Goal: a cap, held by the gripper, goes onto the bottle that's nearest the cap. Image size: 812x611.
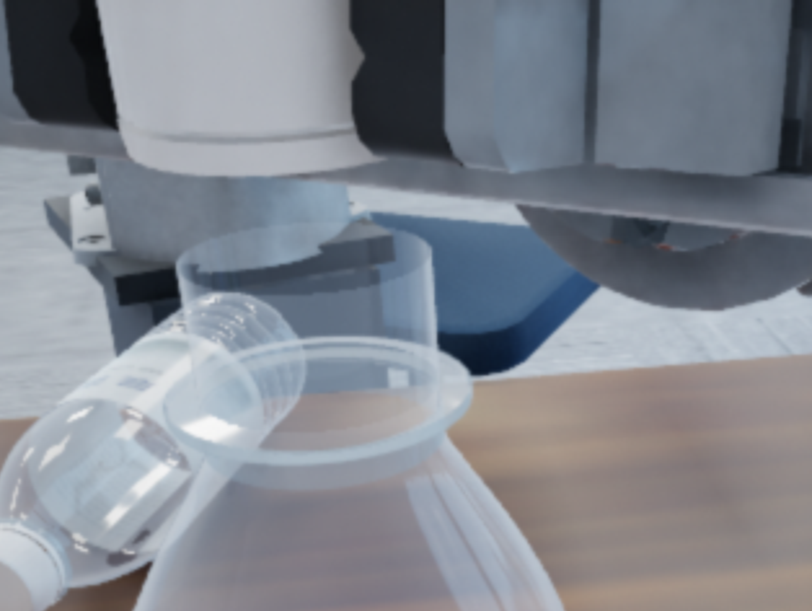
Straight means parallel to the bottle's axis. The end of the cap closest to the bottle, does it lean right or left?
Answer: It leans right.
